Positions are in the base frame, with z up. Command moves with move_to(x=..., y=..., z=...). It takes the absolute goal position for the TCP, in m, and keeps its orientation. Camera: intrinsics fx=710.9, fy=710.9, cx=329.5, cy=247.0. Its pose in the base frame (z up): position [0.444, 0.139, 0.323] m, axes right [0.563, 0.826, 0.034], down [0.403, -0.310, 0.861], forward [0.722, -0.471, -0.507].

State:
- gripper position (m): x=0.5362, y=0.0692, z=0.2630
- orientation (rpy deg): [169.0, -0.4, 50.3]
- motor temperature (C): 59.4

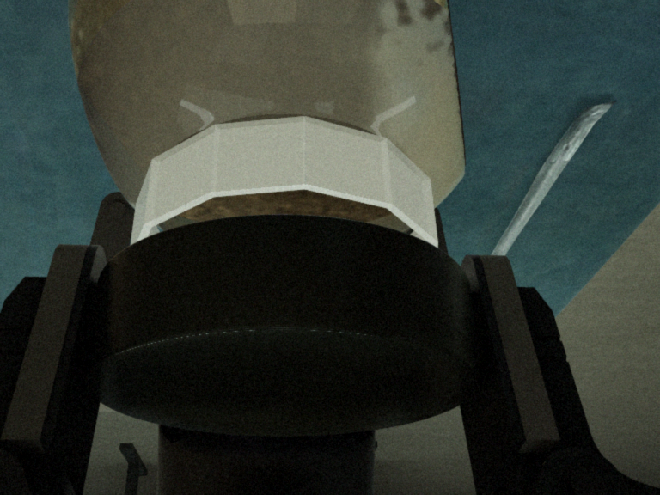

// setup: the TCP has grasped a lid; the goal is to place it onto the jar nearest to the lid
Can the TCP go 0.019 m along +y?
move_to(x=0.5362, y=0.0882, z=0.2630)
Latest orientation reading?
[169.0, -0.4, 50.3]
